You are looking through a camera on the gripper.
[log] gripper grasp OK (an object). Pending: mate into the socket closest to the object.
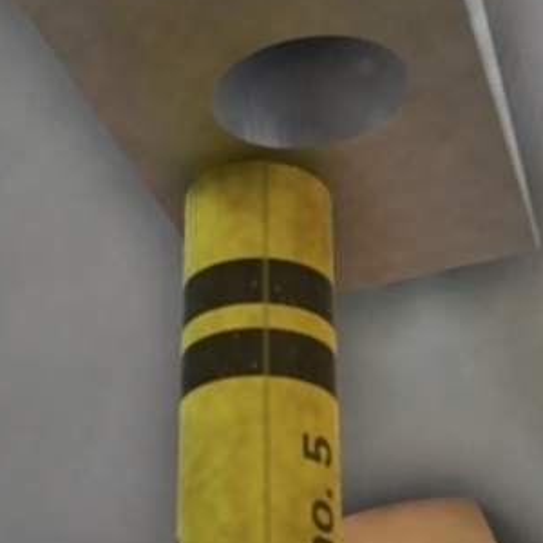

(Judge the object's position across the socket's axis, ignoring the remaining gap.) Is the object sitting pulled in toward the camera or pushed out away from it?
Pushed out away from the camera, 8.8 mm.
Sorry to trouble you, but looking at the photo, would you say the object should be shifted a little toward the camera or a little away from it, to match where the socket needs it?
toward
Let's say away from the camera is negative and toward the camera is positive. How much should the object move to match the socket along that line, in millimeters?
+8.8 mm
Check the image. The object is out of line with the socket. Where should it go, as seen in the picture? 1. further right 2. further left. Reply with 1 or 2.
1
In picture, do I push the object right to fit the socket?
Yes
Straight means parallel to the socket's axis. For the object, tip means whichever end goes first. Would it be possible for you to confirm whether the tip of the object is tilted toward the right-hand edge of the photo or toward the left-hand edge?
It is tilted toward the right-hand edge.
